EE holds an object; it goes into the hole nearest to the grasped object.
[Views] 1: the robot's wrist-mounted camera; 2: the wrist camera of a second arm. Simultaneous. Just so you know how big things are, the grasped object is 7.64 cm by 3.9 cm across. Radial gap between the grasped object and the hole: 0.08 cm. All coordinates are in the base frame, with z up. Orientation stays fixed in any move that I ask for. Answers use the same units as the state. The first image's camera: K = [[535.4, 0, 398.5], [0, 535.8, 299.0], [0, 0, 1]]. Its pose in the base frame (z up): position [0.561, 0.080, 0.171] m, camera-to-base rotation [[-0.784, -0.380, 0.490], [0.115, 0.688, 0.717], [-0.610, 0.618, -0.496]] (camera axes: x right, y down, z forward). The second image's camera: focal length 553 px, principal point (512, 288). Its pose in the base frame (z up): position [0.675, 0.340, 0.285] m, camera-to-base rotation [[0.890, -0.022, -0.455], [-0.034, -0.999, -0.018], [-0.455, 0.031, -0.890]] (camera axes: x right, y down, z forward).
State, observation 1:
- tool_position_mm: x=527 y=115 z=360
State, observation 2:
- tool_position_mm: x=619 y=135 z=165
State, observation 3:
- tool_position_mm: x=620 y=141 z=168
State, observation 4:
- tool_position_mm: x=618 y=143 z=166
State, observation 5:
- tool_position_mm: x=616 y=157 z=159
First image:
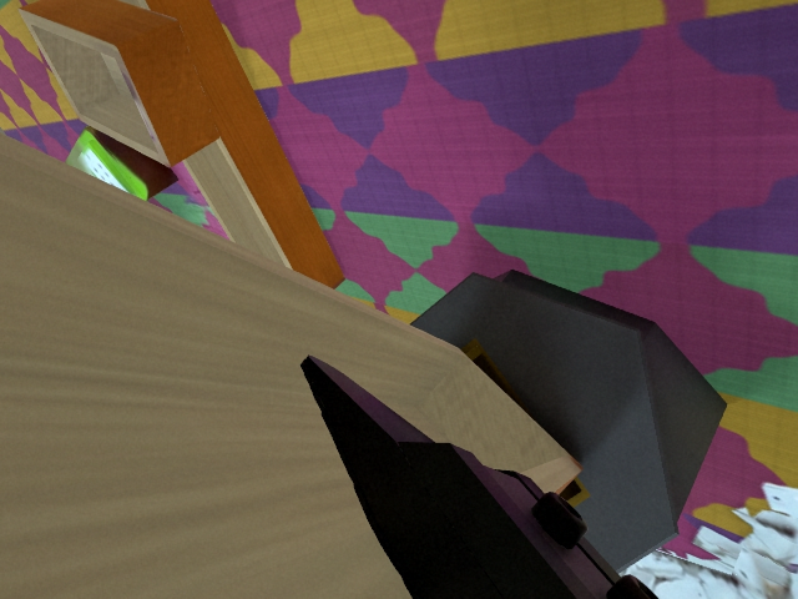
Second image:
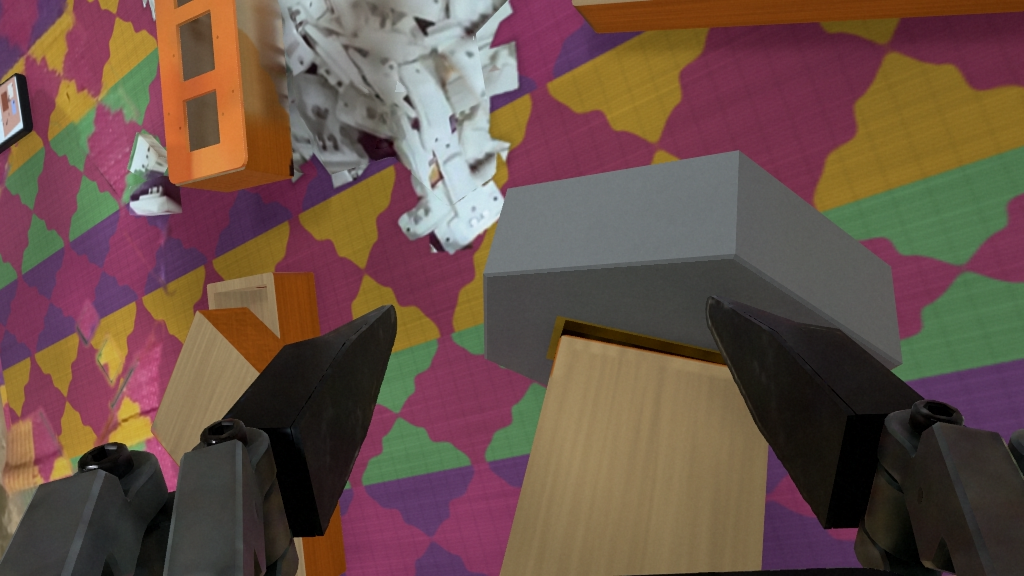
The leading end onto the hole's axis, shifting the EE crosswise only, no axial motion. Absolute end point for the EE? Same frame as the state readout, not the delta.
x=615 y=158 z=160
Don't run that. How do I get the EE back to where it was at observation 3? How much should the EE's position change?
x=4 y=-16 z=9
